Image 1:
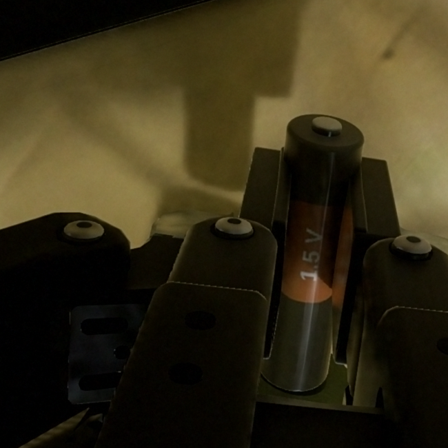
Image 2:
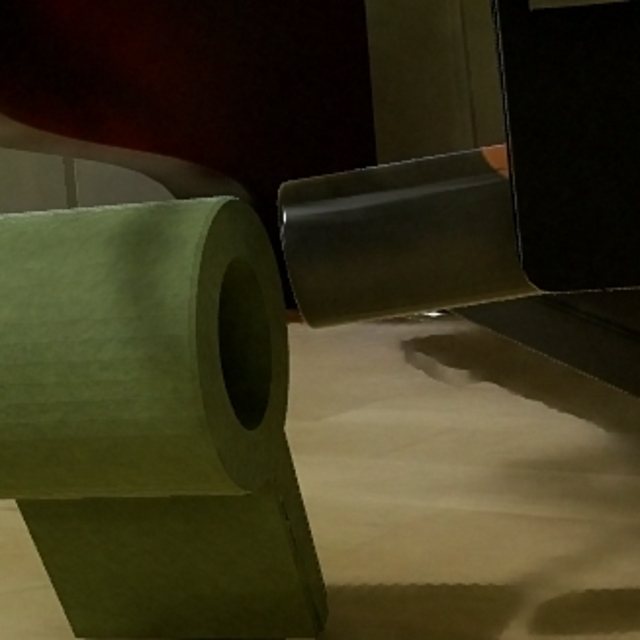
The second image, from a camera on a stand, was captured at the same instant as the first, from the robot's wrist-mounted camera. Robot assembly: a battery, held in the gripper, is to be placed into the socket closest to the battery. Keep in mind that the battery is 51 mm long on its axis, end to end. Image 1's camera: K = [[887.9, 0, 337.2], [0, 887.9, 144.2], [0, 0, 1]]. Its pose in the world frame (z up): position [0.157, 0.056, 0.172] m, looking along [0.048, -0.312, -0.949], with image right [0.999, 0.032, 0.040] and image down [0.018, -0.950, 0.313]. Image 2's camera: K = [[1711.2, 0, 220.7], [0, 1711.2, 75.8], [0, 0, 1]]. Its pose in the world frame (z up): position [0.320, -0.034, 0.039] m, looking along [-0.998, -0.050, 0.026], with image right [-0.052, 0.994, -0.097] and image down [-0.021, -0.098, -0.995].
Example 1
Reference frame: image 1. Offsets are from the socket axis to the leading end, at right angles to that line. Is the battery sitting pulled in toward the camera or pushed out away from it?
Pulled in toward the camera, 7.7 mm.

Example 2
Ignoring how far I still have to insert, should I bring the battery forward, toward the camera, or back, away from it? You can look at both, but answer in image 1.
I should bring it back.

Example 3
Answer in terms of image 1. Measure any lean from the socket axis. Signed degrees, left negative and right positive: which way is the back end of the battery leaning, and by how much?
-7.4°

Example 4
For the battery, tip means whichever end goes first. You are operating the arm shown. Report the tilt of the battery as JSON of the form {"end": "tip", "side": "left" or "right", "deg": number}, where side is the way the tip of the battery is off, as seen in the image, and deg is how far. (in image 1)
{"end": "tip", "side": "right", "deg": 7.4}

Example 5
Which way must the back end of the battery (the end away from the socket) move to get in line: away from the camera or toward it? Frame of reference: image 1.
Away from the camera

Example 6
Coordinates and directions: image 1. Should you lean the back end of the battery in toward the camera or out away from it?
away

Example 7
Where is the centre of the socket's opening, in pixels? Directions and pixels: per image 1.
[289, 369]

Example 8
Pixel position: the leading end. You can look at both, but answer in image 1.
[292, 370]

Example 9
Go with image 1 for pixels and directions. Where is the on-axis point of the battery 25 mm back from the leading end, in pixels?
[311, 258]

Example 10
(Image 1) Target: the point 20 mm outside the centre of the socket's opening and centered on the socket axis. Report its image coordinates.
[319, 282]

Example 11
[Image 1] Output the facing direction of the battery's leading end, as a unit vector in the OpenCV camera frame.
[-0.16, 0.90, 0.41]

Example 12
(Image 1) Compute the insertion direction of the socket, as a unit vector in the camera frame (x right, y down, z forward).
[-0.30, 0.91, 0.29]

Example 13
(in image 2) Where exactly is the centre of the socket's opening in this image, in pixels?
[245, 342]

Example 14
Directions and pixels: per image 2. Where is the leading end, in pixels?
[288, 258]

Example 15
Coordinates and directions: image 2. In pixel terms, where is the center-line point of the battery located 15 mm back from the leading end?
[444, 226]

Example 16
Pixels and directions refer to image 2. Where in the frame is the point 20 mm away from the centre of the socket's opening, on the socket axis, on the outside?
[453, 331]

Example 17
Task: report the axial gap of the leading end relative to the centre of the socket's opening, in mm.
4.8

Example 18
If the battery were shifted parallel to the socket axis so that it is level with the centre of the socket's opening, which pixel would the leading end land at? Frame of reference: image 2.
[240, 261]

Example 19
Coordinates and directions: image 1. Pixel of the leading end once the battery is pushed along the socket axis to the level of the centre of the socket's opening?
[285, 391]

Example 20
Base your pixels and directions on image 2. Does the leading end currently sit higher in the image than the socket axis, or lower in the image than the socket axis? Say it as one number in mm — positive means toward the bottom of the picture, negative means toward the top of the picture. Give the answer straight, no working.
-7.7

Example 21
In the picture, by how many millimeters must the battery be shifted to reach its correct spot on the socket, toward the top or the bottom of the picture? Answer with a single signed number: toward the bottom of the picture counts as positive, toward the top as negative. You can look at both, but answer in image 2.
+7.7 mm

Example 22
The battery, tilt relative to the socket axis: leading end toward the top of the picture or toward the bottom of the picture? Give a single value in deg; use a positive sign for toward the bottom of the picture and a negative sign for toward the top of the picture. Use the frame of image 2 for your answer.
7.5

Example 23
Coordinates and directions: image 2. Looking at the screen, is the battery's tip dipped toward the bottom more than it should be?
Yes
